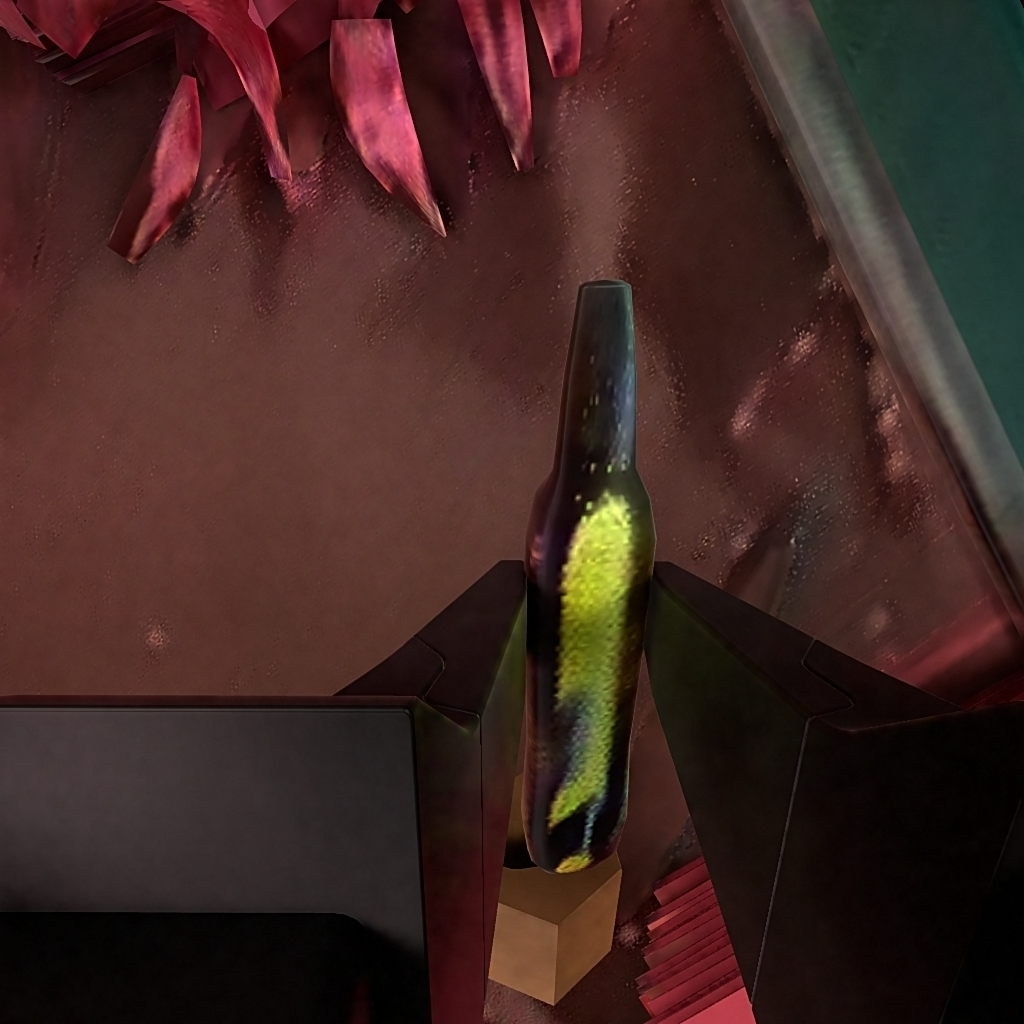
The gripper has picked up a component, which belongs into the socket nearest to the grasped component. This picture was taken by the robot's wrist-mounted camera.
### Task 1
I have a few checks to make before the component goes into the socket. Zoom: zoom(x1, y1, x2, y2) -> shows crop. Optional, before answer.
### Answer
zoom(290, 484, 830, 1024)
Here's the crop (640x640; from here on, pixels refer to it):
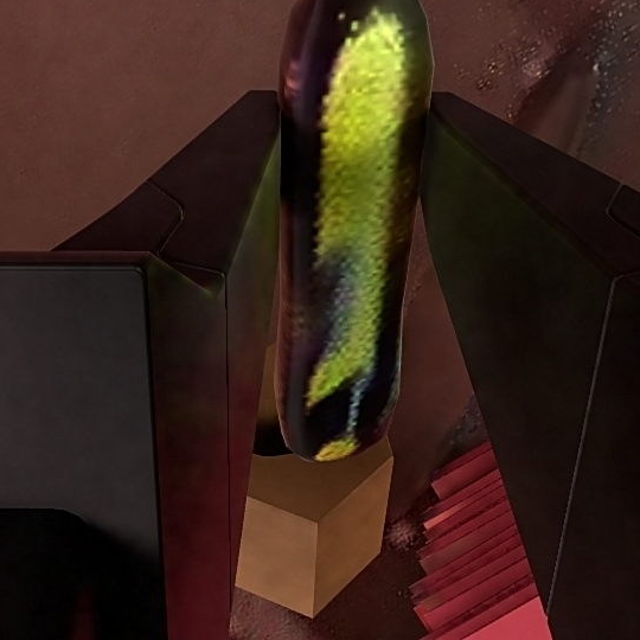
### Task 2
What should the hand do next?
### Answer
Swing the component's tail end 4° closer to the camera, pivoting on its leading end. Shift the component 6.6 mm left and 13.9 mm farther from the camera. Then push it straight in.
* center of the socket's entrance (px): (296, 422)
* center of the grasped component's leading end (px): (332, 447)
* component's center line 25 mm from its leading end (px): (339, 345)
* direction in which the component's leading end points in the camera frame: [0.00, 0.87, 0.50]
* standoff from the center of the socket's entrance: 16.8 mm
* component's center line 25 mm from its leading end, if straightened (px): (338, 355)
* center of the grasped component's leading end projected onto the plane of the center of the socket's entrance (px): (328, 499)
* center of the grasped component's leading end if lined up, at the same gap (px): (297, 369)
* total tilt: 4°
